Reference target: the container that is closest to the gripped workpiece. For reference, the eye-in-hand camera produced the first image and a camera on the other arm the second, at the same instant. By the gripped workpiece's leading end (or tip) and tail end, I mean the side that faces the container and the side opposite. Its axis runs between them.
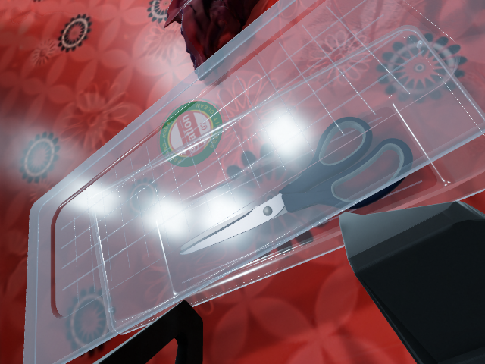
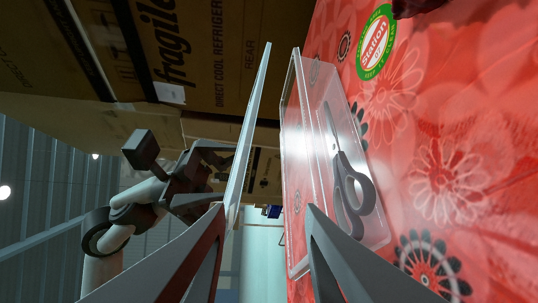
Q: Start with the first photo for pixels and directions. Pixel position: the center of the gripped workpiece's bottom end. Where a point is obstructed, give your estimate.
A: (200, 167)
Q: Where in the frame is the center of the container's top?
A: (253, 186)
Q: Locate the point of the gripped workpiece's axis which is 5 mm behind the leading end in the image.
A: (194, 163)
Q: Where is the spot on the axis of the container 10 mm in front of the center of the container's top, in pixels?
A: (248, 182)
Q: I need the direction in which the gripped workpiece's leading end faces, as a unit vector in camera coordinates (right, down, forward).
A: [0.50, 0.32, 0.81]
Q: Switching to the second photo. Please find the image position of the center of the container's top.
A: (291, 145)
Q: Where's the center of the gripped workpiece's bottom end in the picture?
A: (248, 133)
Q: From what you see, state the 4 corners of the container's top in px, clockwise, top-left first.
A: (293, 44), (324, 250), (288, 281), (279, 106)
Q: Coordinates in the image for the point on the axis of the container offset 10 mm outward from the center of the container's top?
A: (283, 144)
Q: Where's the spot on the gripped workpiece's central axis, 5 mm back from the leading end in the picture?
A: (244, 132)
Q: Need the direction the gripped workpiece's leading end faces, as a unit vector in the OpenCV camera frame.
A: [0.95, 0.27, 0.16]
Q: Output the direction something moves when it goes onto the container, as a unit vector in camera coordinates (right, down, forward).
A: [0.99, 0.09, 0.12]
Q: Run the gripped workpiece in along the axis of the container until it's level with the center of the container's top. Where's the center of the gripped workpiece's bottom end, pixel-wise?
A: (291, 137)
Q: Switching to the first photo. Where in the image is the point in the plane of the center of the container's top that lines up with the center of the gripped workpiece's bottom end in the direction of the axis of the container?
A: (237, 189)
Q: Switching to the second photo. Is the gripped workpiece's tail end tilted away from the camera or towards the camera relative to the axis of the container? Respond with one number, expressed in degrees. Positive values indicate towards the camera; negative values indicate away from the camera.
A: 2
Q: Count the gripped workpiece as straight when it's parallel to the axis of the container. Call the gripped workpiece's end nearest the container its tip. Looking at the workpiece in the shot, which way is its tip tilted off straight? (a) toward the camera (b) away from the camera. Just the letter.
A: b
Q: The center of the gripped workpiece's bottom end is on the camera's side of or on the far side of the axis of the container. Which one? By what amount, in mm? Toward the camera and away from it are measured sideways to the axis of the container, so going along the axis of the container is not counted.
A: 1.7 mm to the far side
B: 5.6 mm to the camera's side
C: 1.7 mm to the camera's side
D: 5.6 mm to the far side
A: D
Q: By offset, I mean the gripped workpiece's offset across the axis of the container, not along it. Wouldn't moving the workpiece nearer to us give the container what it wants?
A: Yes
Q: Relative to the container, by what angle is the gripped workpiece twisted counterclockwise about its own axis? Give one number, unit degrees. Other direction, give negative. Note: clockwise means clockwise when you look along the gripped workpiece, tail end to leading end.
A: 4
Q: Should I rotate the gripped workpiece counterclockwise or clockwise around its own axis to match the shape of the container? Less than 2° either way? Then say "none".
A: Clockwise
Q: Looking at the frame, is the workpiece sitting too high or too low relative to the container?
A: Too high
